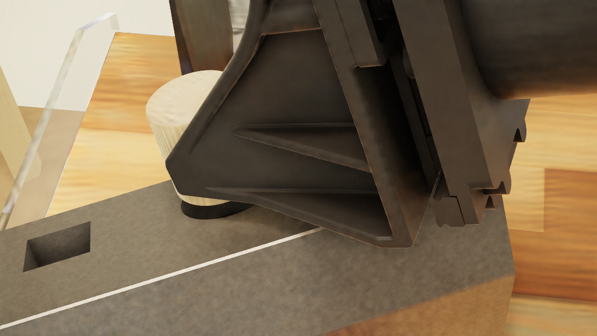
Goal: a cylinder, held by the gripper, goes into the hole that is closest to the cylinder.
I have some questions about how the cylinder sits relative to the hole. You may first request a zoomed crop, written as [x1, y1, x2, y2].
[110, 40, 340, 270]
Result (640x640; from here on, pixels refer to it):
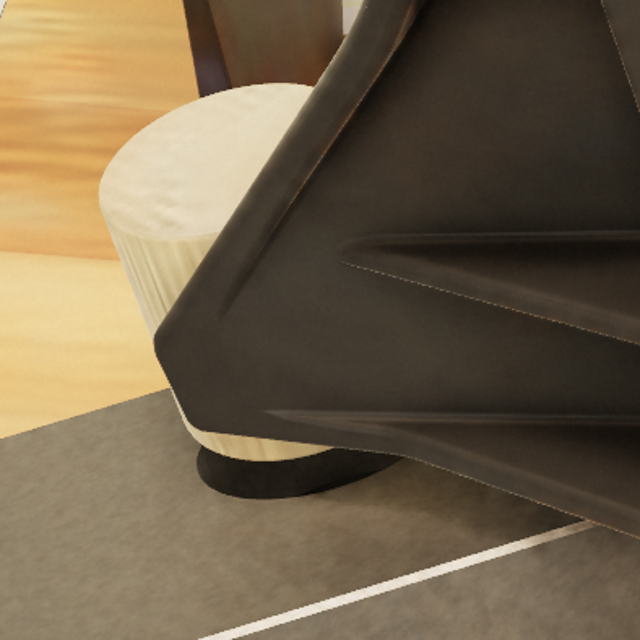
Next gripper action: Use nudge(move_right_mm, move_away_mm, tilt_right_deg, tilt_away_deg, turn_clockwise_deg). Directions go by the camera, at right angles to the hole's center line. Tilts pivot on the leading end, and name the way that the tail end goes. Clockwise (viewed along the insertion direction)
nudge(0.2, -1.9, 2, 10, 0)
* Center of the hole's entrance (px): [323, 429]
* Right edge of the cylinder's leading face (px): [427, 338]
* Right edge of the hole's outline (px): [448, 390]
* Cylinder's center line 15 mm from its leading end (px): [267, 269]
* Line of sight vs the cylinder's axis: 55°
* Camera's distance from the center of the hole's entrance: 31.0 cm
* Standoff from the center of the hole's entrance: 5.4 mm
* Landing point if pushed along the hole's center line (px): [319, 422]
